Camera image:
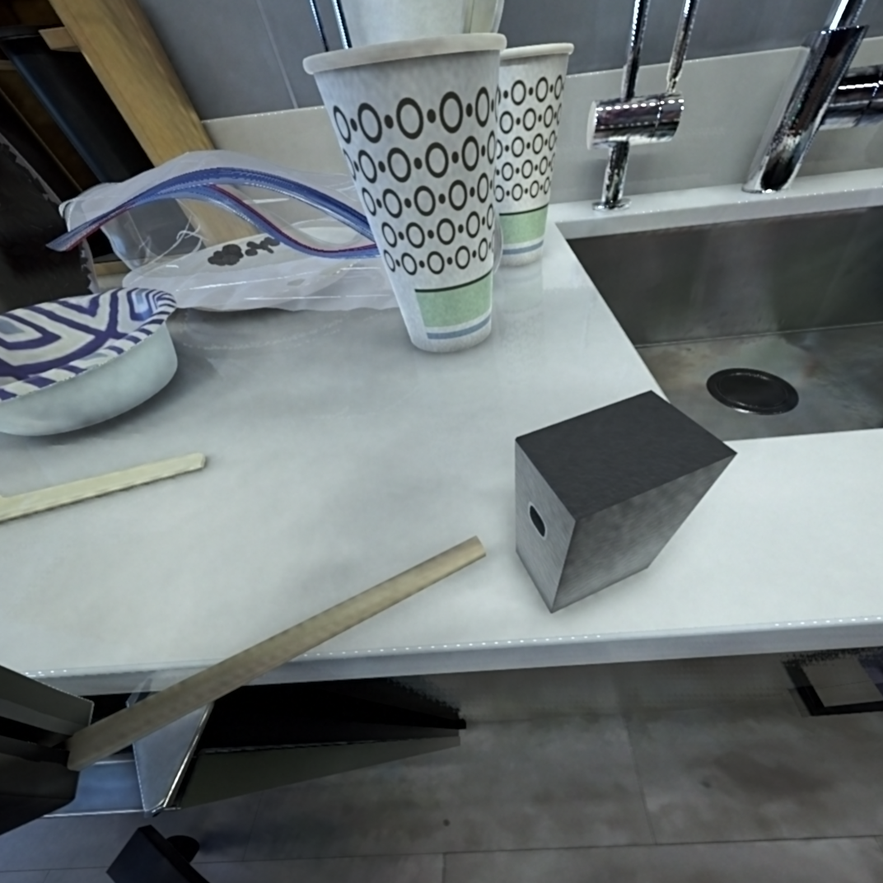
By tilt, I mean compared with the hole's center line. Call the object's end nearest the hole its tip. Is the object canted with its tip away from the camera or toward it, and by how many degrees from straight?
Tip away from the camera, 3°

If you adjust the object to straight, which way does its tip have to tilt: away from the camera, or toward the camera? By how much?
Toward the camera, 3 degrees

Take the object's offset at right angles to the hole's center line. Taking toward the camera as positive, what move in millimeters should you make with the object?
-1.9 mm

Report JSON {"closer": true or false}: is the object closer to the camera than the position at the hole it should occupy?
{"closer": true}

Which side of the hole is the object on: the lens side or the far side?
the lens side

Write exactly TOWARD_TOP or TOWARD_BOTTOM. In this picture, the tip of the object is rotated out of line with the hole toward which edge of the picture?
TOWARD_TOP

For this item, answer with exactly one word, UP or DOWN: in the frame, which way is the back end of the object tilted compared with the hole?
DOWN

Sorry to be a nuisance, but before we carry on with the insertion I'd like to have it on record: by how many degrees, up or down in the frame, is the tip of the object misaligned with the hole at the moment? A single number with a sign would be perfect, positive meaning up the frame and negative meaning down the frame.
+4°
